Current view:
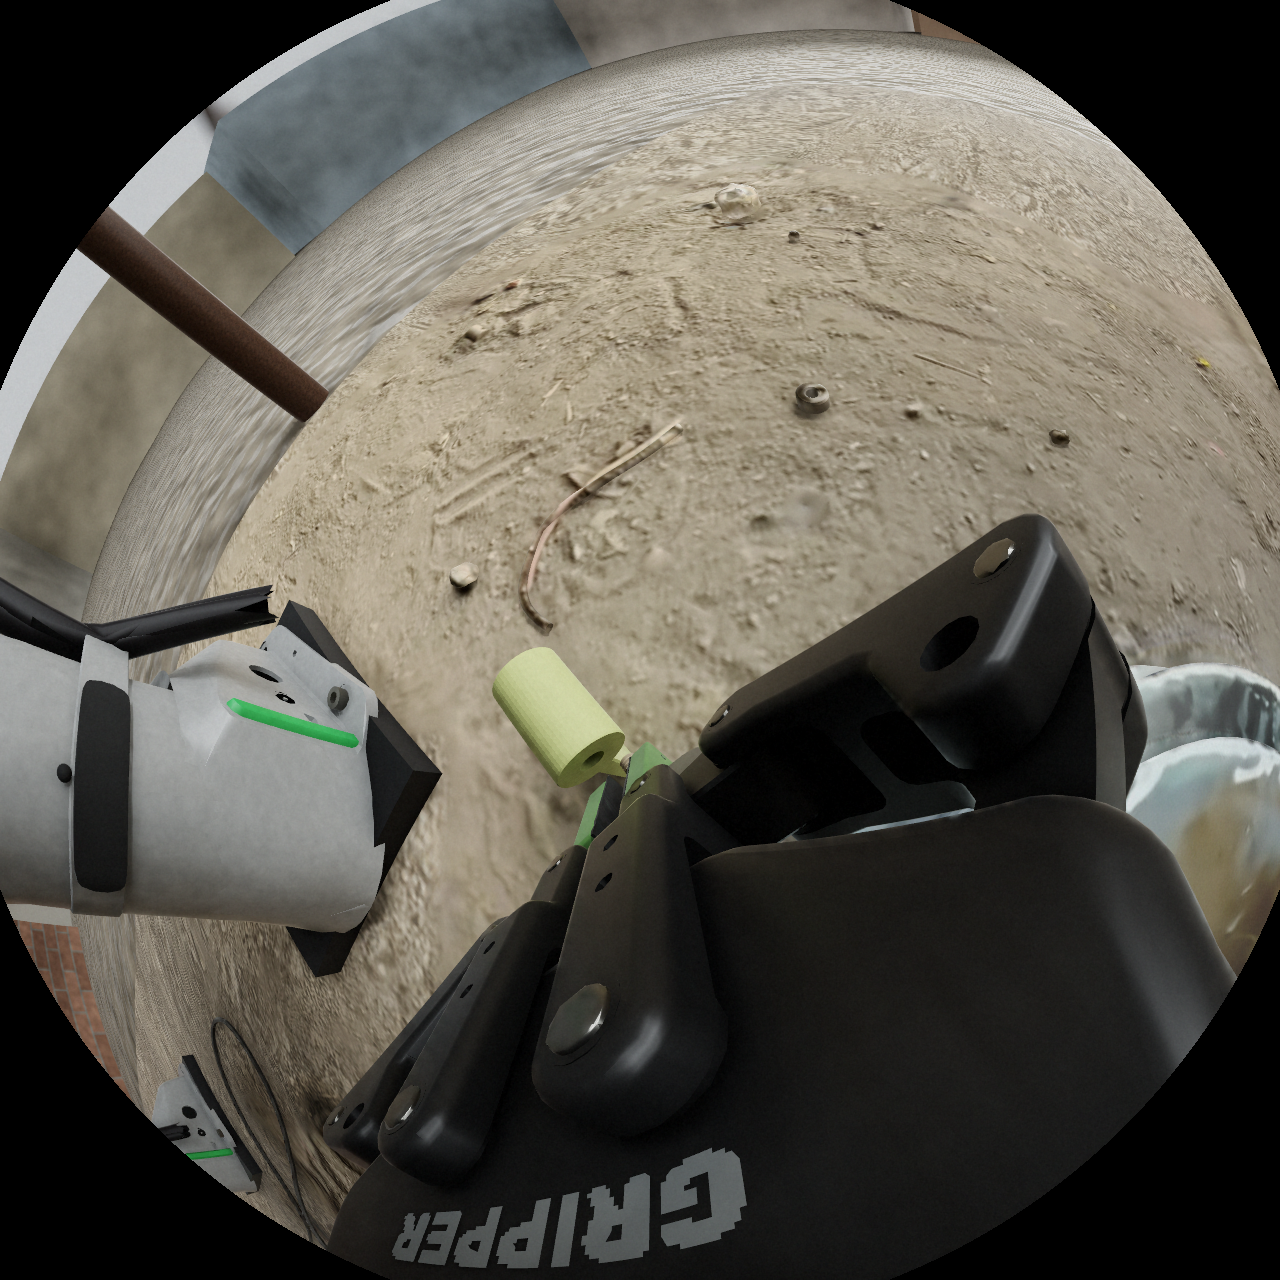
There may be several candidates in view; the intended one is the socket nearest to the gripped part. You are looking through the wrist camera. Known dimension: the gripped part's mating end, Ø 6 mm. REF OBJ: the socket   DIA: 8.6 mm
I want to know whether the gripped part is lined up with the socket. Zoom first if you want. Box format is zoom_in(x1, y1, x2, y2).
zoom_in(560, 670, 690, 800)
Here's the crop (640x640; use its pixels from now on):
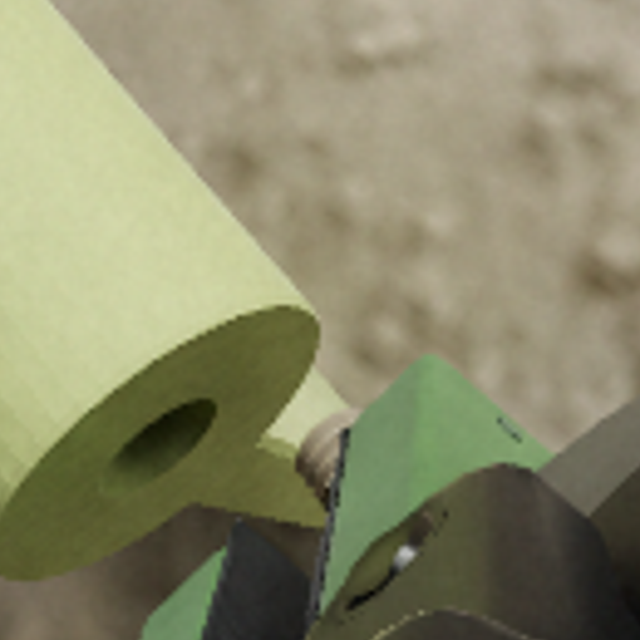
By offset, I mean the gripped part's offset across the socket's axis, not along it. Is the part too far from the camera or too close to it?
Too far from the camera, by 3 mm.
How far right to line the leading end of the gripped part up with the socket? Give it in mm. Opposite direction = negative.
-8
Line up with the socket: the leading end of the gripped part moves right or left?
left
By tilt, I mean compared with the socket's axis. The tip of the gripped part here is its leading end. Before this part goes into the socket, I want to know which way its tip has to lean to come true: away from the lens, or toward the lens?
Toward the lens
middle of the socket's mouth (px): (158, 448)
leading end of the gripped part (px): (333, 435)
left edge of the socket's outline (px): (101, 494)
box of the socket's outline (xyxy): [98, 398, 217, 496]
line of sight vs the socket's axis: 71°
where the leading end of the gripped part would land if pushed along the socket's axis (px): (277, 370)
